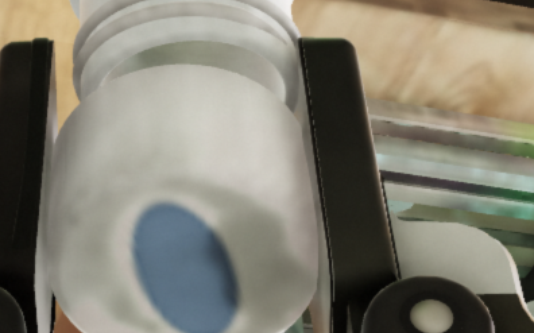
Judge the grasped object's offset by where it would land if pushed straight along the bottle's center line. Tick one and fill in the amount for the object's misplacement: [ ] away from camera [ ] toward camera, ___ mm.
Away from camera, 4.4 mm
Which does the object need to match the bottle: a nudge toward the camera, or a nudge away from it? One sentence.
It needs a nudge toward the camera.
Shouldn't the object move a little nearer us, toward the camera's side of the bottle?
Yes
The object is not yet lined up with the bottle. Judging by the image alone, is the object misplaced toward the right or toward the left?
Toward the left
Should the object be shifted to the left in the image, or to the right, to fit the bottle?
It should be shifted to the right.
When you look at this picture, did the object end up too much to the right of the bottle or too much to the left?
left
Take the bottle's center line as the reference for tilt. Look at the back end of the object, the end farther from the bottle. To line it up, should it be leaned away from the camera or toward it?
Away
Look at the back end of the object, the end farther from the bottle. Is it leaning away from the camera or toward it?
Toward it
